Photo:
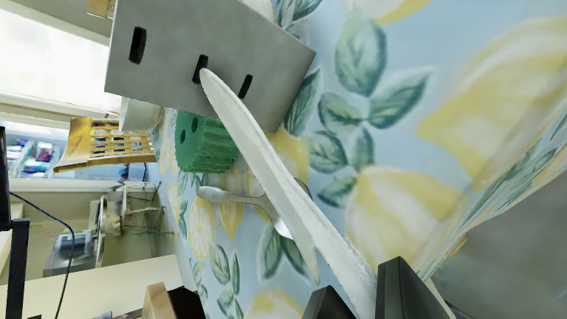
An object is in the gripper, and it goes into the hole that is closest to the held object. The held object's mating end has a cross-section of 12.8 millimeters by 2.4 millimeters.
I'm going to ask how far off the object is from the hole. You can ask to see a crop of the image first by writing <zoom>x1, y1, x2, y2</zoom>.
<zoom>150, 40, 250, 140</zoom>
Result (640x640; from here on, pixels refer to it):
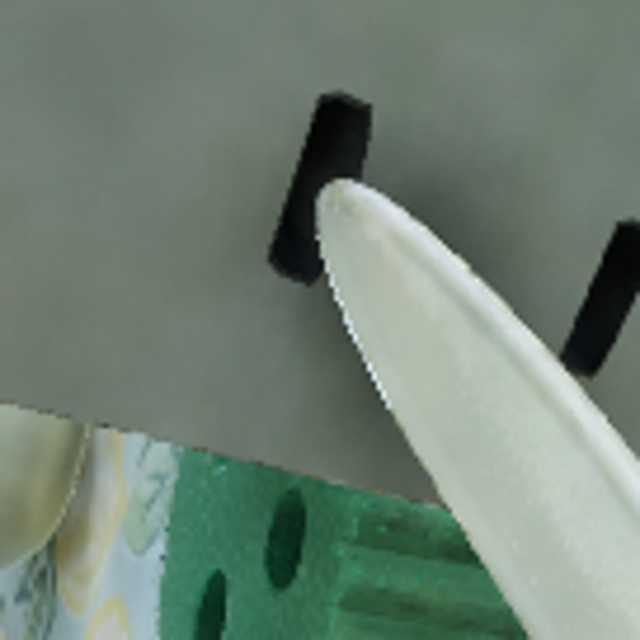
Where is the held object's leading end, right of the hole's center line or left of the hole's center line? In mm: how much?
0.3 mm left
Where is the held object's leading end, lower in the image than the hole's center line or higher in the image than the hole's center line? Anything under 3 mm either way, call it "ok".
ok
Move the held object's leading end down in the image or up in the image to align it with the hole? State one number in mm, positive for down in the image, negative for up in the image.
1.5
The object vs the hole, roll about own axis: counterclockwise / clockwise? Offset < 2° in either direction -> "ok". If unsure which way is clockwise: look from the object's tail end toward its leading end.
clockwise
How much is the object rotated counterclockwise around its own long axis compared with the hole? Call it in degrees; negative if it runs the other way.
-8
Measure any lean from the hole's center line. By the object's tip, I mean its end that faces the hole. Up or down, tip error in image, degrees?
Up 17°
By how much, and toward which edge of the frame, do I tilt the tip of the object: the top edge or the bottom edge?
17° toward the bottom edge
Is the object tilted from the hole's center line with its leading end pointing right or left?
left
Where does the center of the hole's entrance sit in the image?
[322, 190]
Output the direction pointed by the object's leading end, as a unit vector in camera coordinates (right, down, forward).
[-0.56, -0.75, 0.35]
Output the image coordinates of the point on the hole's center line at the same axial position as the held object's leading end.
[335, 209]
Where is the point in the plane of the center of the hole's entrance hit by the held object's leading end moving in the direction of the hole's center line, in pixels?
[313, 173]
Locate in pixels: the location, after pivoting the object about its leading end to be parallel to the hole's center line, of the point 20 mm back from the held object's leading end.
[392, 286]
